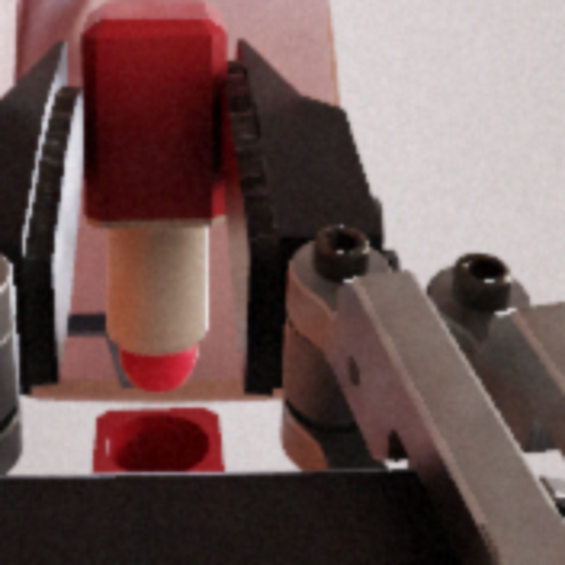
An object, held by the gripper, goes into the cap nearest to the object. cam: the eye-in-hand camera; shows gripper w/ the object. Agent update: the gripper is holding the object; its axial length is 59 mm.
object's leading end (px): (158,386)
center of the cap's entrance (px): (158,444)
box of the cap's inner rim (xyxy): [106, 415, 209, 476]
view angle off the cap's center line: 57°
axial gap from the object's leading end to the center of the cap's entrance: 13 mm
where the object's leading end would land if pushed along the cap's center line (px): (158,461)
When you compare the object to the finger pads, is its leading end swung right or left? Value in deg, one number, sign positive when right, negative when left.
0
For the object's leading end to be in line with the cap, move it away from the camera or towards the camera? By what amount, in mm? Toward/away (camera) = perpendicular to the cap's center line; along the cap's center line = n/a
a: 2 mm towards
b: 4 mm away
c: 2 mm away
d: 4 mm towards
b
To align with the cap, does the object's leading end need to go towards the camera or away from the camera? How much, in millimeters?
away, 4 mm
